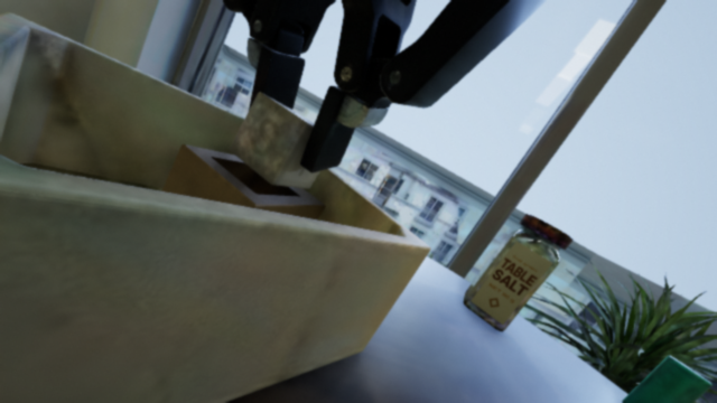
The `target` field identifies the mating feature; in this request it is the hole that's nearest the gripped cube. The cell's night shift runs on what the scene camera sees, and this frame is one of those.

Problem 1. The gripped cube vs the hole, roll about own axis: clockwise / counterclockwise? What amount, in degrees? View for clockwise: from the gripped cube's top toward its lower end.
Counterclockwise, 1°
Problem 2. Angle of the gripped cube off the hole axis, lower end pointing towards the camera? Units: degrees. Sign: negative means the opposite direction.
0
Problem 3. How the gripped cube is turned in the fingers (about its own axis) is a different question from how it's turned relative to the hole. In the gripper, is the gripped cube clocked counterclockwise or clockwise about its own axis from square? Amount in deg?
0°
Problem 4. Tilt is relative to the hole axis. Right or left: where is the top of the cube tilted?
right
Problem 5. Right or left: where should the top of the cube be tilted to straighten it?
left
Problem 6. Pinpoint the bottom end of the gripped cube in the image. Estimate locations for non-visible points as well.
(271, 171)
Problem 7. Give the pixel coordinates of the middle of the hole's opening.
(258, 177)
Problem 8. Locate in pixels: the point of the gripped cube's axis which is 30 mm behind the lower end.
(301, 116)
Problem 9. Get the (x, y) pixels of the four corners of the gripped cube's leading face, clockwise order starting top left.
(227, 150), (271, 160), (309, 190), (271, 185)
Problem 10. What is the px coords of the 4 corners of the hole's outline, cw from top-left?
(210, 156), (260, 165), (301, 196), (256, 194)
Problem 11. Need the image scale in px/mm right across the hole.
2.2
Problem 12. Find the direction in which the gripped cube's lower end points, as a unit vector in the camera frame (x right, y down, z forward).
[-0.53, 0.83, 0.19]
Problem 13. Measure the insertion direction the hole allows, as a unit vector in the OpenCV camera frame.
[-0.50, 0.84, 0.20]
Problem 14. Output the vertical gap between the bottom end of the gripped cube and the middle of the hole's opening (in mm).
5.3 mm
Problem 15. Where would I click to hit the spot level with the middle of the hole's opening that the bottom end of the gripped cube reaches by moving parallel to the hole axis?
(266, 180)
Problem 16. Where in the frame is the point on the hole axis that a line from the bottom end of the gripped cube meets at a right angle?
(263, 168)
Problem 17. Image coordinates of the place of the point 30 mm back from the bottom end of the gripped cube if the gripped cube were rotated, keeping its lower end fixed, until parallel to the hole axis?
(299, 116)
